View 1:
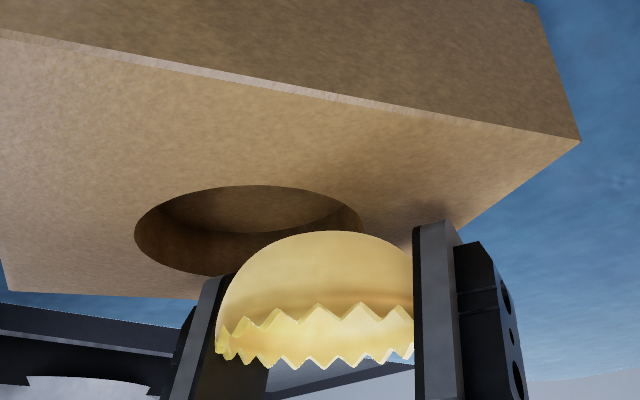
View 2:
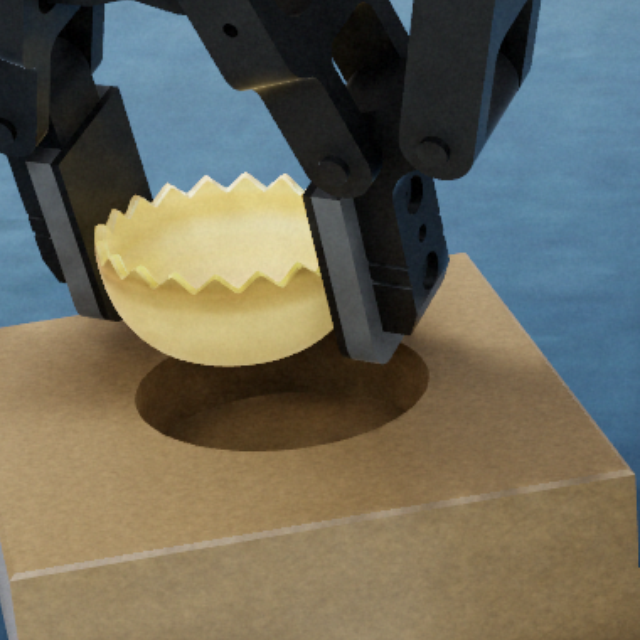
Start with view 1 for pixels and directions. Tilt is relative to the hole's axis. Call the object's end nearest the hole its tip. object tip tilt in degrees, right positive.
1.6
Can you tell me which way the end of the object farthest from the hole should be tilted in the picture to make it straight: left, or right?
Right
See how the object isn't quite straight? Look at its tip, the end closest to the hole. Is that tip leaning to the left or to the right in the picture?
Right
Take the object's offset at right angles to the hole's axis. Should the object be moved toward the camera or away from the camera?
toward the camera
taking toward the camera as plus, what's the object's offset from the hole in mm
-2 mm
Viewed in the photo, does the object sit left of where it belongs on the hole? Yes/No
No
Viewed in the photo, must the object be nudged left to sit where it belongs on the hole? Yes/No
Yes
